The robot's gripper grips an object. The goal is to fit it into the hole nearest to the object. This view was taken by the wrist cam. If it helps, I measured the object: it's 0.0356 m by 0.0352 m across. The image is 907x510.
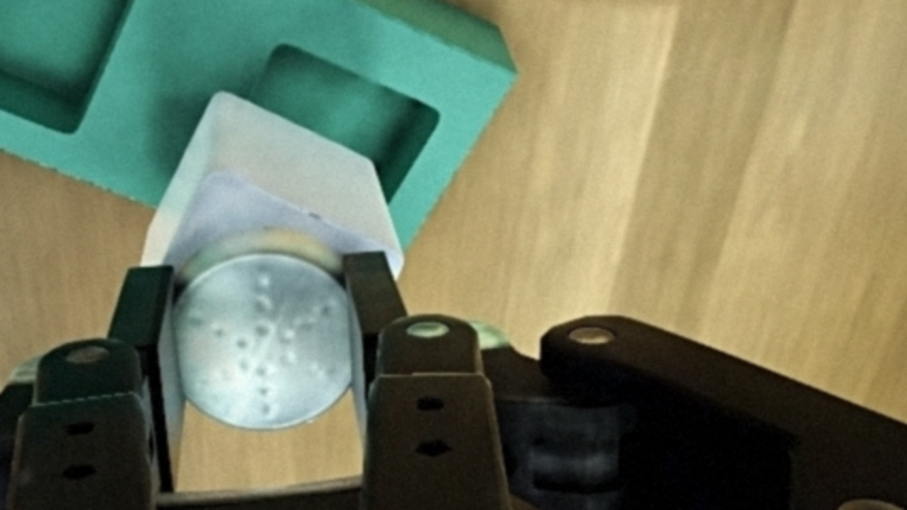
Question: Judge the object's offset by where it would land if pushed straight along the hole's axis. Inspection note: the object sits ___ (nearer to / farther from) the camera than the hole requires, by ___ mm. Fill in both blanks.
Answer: Farther from, 1.9 mm

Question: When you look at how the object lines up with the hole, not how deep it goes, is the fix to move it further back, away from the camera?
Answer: No

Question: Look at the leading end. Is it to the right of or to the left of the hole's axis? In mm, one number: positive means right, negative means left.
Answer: -13.2

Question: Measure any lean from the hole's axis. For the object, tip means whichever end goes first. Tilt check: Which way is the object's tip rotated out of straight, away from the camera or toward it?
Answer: The tip is rotated 13° away from the camera.

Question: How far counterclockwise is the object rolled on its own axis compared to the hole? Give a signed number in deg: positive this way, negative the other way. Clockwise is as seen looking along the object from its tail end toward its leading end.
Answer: -1

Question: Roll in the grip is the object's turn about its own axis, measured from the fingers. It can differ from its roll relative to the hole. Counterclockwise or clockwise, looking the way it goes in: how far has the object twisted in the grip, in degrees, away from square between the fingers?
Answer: clockwise, 30 degrees

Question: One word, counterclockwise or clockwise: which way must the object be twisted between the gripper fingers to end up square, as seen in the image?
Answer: counterclockwise

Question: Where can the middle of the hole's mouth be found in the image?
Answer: (321, 150)

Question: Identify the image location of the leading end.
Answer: (260, 199)

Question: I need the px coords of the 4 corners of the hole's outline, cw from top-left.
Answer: (277, 38), (445, 112), (360, 249), (201, 187)

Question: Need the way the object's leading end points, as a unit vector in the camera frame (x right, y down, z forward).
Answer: [-0.07, -0.37, 0.93]

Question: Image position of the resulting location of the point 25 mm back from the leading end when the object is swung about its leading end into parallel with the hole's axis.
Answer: (260, 271)
